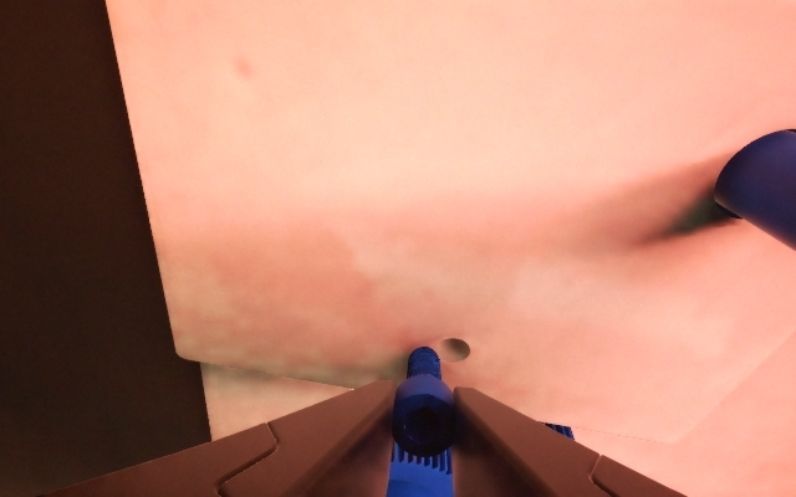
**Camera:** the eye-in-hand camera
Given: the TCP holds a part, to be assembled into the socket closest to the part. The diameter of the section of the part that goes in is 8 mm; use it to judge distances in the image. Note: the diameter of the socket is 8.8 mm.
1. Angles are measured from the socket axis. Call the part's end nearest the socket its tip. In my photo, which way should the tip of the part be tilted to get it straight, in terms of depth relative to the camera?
Toward the camera
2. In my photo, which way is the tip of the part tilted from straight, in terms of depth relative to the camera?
Away from the camera
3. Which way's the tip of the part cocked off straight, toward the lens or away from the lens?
Away
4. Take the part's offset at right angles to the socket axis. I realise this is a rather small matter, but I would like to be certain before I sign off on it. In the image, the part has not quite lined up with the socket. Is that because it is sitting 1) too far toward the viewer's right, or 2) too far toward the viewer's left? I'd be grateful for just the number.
2
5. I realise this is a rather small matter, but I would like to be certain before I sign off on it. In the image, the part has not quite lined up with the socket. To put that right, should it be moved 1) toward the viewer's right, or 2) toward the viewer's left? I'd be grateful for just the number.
1
